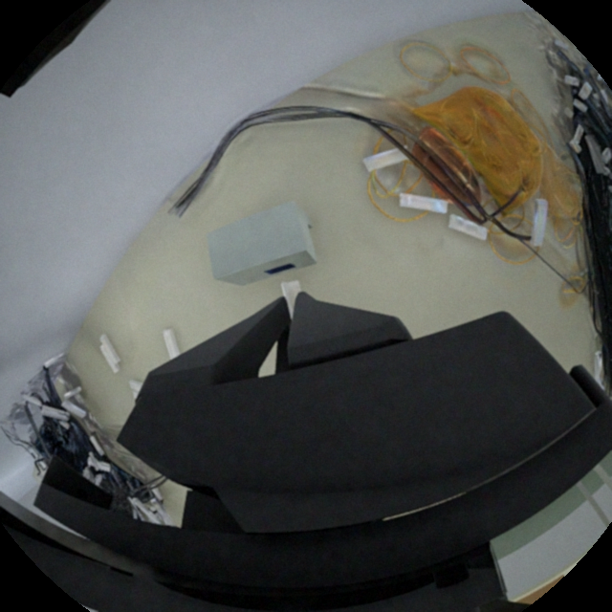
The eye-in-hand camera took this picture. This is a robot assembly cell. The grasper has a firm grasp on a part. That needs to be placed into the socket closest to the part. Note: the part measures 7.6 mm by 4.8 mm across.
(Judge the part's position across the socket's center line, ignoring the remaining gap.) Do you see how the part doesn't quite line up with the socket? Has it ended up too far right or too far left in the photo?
It's ended up too far right.
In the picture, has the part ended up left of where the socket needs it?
No
